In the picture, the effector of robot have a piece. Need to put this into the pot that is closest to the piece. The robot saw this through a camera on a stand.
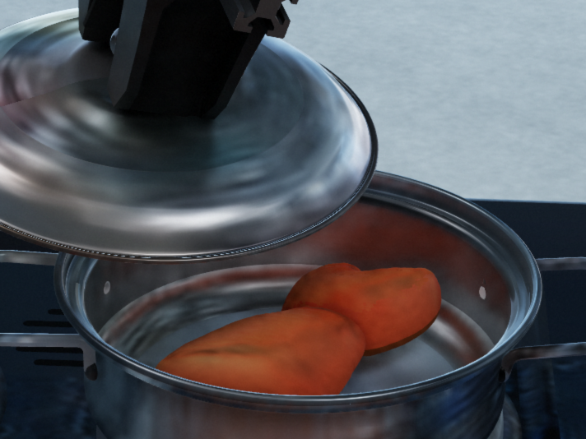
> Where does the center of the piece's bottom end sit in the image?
[147, 135]
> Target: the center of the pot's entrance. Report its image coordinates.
[299, 271]
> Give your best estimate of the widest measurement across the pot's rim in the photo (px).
466
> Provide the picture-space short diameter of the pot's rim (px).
232
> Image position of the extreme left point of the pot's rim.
[62, 271]
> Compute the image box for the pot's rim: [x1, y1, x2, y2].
[63, 166, 530, 398]
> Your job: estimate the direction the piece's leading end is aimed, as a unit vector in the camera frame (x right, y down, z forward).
[-0.12, 0.84, 0.52]
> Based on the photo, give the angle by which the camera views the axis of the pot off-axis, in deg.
60
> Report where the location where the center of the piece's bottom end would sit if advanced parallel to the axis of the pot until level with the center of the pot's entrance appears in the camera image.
[148, 248]
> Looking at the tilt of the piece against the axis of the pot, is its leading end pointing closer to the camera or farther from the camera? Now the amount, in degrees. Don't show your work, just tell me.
6 deg farther
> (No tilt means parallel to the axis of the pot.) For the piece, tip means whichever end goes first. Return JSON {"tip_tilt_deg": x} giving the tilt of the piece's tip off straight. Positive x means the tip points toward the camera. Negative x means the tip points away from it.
{"tip_tilt_deg": -6}
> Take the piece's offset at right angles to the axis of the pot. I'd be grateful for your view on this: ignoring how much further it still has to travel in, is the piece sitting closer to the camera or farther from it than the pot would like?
farther
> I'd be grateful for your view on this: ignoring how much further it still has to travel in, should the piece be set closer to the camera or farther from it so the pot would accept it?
closer
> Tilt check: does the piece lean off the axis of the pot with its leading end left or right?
left
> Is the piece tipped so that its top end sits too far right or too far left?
right
